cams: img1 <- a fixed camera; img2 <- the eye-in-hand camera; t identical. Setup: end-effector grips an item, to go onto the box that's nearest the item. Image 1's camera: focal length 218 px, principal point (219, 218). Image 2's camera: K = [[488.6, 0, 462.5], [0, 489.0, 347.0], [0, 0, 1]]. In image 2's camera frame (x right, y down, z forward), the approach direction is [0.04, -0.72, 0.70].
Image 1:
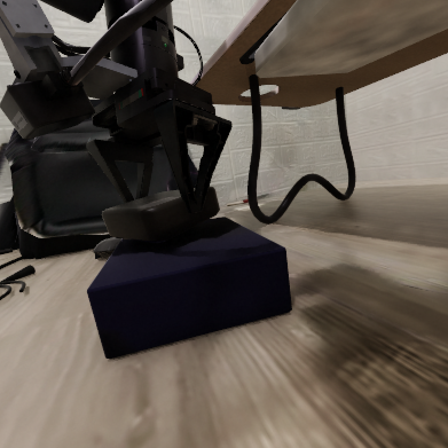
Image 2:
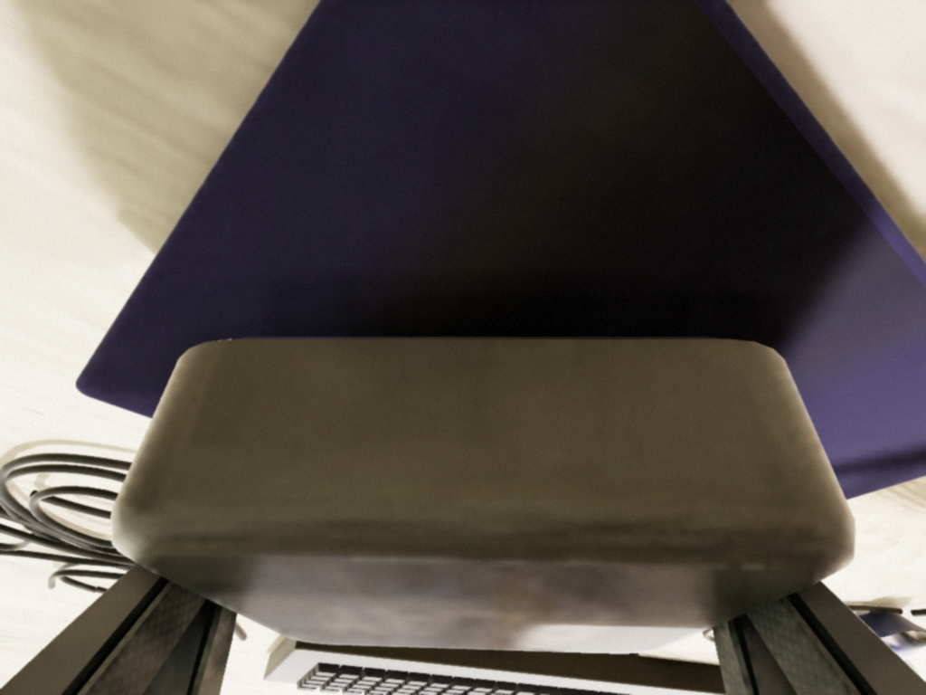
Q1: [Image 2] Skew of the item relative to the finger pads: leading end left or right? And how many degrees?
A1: 0°

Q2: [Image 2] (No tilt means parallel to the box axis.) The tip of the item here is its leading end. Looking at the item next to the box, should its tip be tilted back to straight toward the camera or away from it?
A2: Its tip should be tilted back away from the camera.

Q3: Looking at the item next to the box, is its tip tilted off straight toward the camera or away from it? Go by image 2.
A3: Its tip is tilted off toward the camera.

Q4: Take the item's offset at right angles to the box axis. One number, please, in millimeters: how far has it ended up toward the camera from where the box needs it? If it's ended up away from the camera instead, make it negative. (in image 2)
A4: +3.1 mm

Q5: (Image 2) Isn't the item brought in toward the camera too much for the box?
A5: Yes
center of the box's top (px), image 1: (179, 238)
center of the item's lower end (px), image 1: (166, 225)
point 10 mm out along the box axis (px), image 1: (177, 227)
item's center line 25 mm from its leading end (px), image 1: (159, 201)
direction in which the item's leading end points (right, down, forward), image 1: [0.20, 0.94, 0.26]
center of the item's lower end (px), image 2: (475, 455)
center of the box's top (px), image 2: (558, 415)
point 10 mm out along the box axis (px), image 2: (562, 455)
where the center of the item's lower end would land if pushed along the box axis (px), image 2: (476, 408)
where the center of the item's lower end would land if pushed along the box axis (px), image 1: (169, 236)

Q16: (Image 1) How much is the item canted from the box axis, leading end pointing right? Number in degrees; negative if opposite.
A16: 4

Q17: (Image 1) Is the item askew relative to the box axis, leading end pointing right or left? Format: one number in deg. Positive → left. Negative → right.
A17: -4
